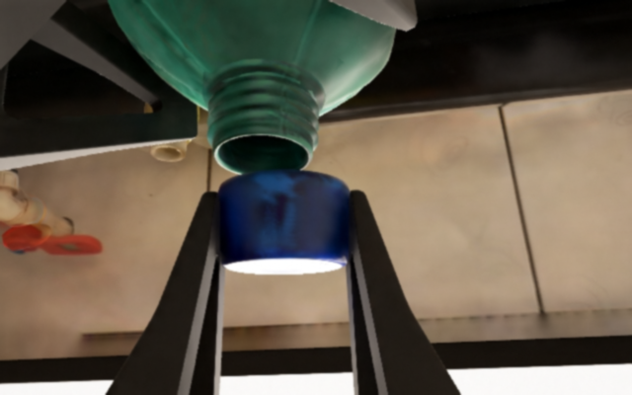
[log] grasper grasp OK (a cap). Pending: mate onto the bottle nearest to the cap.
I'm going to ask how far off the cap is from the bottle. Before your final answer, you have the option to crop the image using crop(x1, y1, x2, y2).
crop(110, 50, 360, 300)
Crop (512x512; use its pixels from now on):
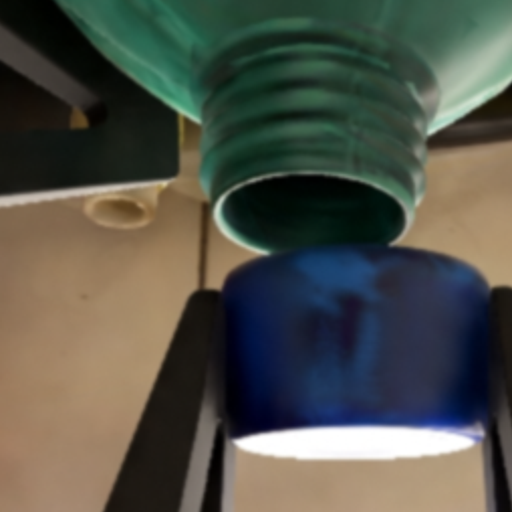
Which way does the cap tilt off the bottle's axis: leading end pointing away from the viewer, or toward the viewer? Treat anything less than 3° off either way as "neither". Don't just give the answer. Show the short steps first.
If it were straight, the cap would be seen about 67° from end-on
It's seen about 73° from end-on
Its back end leans 73 - 67 = 6° away from the viewer, so its leading end points toward the viewer
Answer: toward
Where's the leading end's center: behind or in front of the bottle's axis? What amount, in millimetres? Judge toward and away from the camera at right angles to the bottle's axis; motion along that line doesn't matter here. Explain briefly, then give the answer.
Leading end at (357, 287), bottle at (313, 220)
Gap along the axis ≈ 9.9 mm
Pushed straight on, it lands at (357, 219)
Its miss has a component of 2.1 px toward the viewer
Scale that way ≈ 3.38 px/mm
Offset = 2.1 / 3.38 = 0.6 mm
Answer: in front, 0.6 mm
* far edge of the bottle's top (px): (314, 262)
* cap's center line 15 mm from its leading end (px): (357, 402)
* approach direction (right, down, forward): [-0.02, -0.93, 0.37]
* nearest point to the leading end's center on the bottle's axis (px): (311, 289)
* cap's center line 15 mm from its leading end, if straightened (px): (356, 400)
